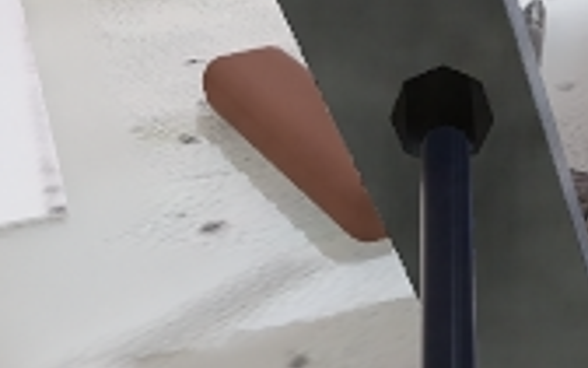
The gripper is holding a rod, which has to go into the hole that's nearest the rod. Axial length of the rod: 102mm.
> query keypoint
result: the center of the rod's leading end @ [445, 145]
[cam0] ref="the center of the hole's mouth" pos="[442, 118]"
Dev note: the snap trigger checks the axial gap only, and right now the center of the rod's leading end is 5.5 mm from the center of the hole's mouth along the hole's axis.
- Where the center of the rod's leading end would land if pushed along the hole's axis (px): [444, 122]

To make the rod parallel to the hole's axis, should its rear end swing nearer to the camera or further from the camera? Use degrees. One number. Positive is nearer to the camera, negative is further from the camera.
13

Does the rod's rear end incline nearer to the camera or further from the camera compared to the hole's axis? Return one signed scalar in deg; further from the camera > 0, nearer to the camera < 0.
13

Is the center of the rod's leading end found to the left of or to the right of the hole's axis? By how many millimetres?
Right, 0.3 mm

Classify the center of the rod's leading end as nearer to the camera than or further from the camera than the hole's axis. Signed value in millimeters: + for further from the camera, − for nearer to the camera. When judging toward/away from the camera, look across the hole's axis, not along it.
0.5
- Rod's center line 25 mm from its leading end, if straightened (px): [452, 276]
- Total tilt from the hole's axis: 13°
